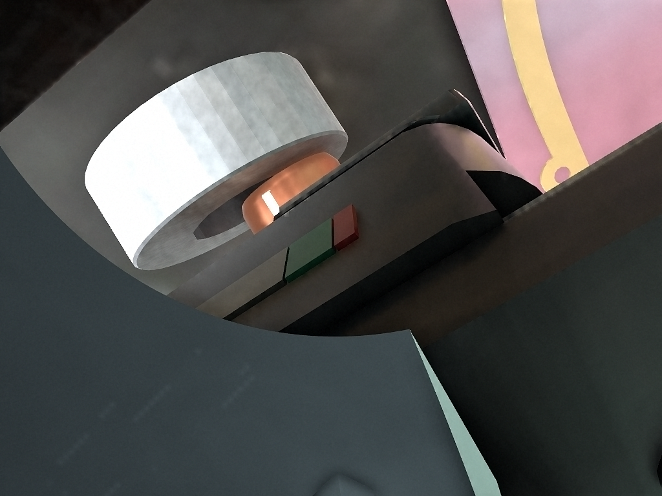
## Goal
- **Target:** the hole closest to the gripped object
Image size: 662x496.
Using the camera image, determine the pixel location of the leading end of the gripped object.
(285, 181)

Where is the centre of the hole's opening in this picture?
(247, 205)

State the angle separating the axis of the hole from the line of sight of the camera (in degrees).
78

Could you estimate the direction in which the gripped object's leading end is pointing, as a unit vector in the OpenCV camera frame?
[-0.54, -0.84, 0.05]

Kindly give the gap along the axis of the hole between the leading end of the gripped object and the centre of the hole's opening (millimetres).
1

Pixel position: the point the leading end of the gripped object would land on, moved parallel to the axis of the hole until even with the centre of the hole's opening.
(283, 178)

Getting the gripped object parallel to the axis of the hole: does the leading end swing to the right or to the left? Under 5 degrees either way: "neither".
neither

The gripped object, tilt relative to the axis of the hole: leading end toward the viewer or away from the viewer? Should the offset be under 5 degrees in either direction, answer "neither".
neither

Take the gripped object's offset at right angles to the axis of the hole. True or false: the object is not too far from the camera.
True

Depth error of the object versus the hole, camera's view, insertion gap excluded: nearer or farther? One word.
nearer

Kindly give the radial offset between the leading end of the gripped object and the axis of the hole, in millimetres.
12
